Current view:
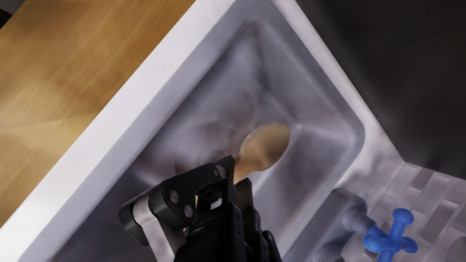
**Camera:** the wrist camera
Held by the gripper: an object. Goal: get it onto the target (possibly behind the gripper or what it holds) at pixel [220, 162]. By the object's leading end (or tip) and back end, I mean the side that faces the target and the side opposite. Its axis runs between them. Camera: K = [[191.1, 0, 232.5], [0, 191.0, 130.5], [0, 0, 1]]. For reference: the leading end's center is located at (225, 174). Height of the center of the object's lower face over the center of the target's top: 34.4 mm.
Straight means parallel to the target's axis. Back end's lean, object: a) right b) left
b

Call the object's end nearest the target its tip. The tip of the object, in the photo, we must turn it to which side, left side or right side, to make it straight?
left

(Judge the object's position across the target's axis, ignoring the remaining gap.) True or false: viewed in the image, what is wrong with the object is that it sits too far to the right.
False

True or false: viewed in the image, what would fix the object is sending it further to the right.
True
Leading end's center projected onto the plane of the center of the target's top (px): (216, 162)
